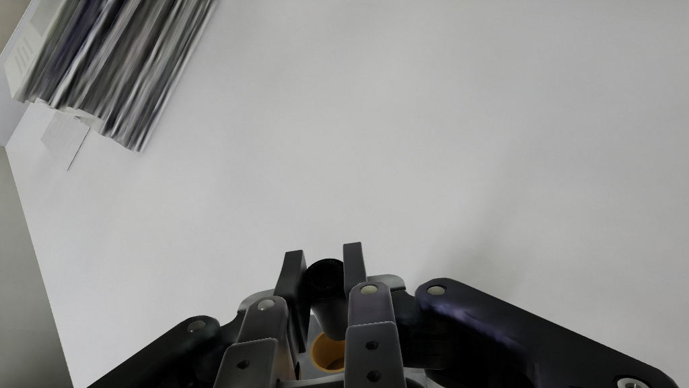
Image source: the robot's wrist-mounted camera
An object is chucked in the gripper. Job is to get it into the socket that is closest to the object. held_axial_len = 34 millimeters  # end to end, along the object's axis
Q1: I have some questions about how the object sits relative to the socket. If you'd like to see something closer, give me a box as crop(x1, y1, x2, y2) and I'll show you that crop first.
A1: crop(250, 198, 440, 388)
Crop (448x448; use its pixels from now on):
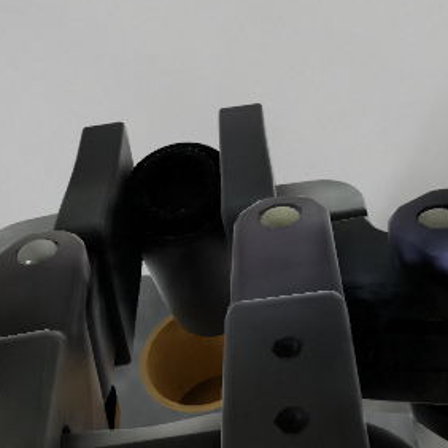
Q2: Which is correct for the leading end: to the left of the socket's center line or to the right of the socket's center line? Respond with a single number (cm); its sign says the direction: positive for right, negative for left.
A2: 0.46
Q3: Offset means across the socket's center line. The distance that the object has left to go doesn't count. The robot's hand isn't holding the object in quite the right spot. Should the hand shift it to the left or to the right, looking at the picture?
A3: It should shift it to the left.
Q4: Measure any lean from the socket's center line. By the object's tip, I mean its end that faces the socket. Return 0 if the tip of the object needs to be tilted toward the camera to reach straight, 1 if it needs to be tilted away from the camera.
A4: 0
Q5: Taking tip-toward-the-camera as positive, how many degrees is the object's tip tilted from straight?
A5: -11 degrees
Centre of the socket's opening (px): (203, 353)
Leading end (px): (213, 295)
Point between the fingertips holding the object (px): (181, 169)
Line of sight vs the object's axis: 33 deg
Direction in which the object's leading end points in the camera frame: [0.17, 0.75, 0.64]
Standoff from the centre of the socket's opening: 1.41 cm
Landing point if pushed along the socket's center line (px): (226, 347)
